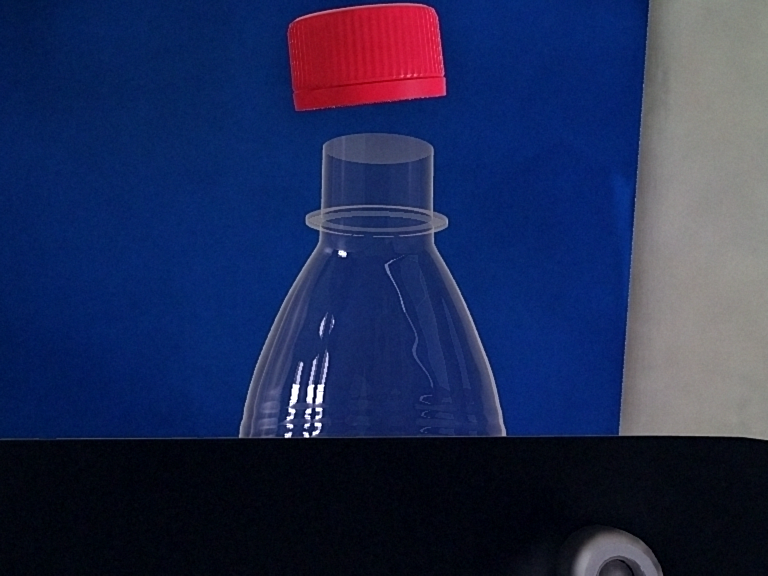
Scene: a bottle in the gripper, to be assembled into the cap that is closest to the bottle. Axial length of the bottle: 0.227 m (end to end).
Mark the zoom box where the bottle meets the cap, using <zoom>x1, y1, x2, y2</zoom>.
<zoom>160, 10, 600, 450</zoom>
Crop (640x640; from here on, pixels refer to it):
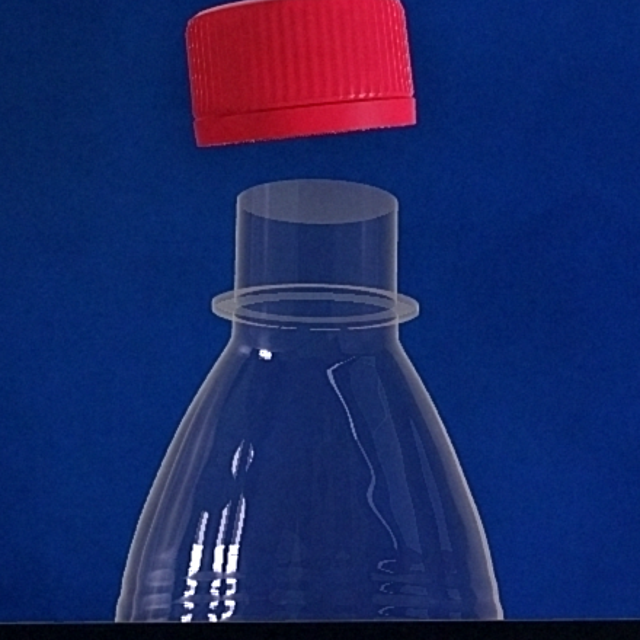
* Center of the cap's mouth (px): (306, 135)
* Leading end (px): (317, 202)
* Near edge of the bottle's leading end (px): (318, 178)
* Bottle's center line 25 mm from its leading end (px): (314, 360)
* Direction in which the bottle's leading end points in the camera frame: [0.02, -1.00, 0.10]
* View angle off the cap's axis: 90°
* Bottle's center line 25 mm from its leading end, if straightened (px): (333, 358)
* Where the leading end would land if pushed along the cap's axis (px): (310, 135)
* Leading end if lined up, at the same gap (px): (313, 207)
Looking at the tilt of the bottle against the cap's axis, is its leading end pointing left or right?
Right
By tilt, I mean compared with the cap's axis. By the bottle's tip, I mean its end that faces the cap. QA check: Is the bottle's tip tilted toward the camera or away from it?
The tip is tilted 19° away from the camera.
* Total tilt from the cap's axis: 20°
